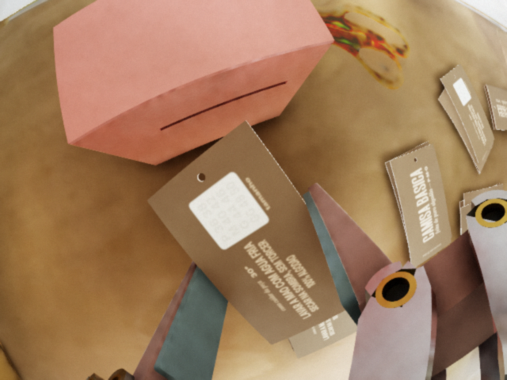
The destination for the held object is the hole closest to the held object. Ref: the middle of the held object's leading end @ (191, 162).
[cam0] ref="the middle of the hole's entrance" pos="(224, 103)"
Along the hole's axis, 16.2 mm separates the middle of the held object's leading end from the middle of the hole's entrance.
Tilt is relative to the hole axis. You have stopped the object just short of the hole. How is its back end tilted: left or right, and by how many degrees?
Right, 14.2°
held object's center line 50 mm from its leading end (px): (271, 267)

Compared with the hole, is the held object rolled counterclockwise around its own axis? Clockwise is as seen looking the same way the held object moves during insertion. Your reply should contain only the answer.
yes

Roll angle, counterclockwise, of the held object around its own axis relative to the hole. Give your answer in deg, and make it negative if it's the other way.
15.7
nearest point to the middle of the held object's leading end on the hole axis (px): (240, 142)
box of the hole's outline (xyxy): [158, 80, 287, 130]
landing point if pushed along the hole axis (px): (176, 123)
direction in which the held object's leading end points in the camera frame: [-0.59, -0.80, -0.10]
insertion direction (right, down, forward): [-0.38, -0.92, -0.06]
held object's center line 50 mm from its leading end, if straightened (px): (243, 284)

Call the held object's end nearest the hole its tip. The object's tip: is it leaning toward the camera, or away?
toward

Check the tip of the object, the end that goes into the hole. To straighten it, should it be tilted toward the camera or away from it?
Away from it
